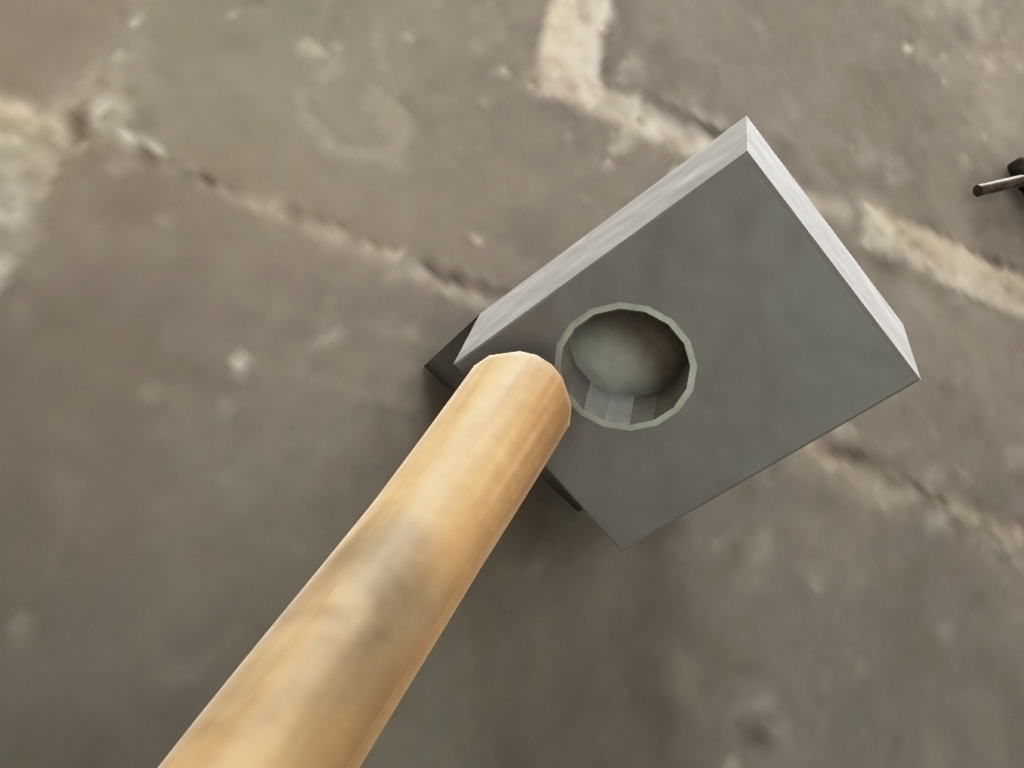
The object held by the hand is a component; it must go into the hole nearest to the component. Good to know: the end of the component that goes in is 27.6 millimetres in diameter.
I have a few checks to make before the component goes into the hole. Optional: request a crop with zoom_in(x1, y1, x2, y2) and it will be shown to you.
zoom_in(290, 180, 820, 710)
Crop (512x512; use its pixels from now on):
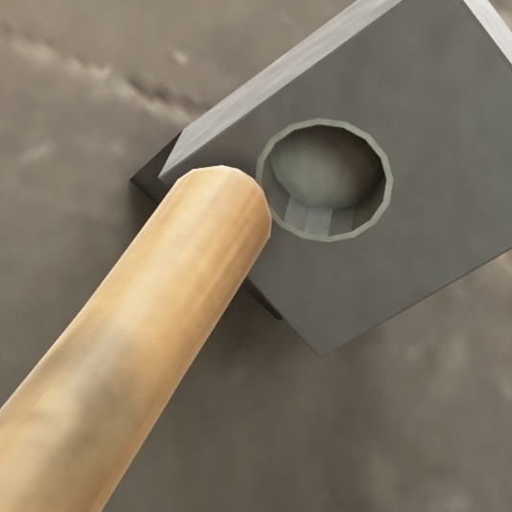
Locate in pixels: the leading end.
(227, 202)
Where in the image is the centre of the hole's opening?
(323, 181)
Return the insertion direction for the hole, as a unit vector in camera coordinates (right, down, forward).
[0.18, -0.45, 0.87]
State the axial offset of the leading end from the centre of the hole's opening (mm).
4.3 mm
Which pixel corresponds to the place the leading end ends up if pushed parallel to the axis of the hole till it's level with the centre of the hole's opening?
(230, 194)
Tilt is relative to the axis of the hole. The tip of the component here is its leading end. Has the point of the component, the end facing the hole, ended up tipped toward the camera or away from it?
Toward the camera
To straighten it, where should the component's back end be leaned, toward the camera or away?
It should be leaned toward the camera.
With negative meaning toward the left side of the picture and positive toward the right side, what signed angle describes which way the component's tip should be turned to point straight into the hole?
-6°
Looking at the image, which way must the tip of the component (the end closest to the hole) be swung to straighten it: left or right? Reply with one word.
left
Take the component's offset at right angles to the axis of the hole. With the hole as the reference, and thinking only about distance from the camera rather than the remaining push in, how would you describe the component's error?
Further from the camera than the target
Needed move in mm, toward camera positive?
11.5 mm
